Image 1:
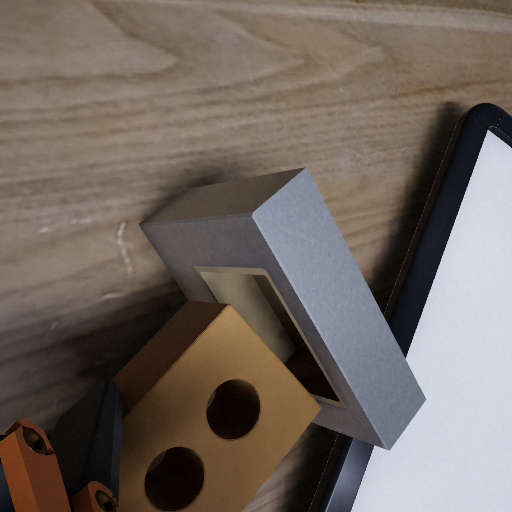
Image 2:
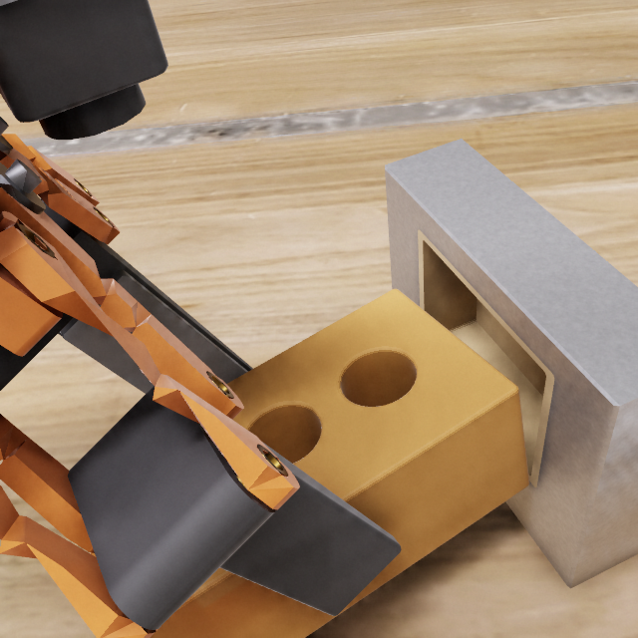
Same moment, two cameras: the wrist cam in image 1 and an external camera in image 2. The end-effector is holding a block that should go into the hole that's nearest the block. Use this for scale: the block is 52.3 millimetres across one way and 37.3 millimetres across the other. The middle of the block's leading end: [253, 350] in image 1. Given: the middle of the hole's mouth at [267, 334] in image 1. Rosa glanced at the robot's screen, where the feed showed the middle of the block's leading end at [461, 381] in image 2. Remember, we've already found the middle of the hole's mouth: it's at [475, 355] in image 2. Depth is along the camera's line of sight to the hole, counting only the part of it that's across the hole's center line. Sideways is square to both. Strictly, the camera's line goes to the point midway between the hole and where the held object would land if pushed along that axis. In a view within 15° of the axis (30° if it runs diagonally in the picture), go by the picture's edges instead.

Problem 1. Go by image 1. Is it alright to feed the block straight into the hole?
No. Tilt the block's back end 3.2° left and 7.4° closer to the camera, pivoting on its leading end. Roll it 7.1° clockwise, as seen from its back end. Move the block 5.3 mm closer to the camera. Then guide it straight in.
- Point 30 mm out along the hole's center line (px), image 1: [210, 393]
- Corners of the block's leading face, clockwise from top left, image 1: [189, 298], [230, 302], [323, 407], [271, 389]
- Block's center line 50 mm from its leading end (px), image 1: [157, 460]
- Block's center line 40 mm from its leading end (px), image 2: [336, 459]
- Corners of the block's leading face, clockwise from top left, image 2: [395, 285], [521, 387], [532, 485], [417, 377]
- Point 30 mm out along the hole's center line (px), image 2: [376, 397]
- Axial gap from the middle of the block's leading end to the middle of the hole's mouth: 6.1 mm
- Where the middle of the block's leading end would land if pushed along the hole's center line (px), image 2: [481, 373]
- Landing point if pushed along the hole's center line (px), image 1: [264, 339]
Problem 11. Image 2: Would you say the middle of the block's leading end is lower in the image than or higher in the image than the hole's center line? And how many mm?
Lower, 5.0 mm
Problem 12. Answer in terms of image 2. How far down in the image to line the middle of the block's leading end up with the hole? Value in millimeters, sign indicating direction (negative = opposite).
-5.0
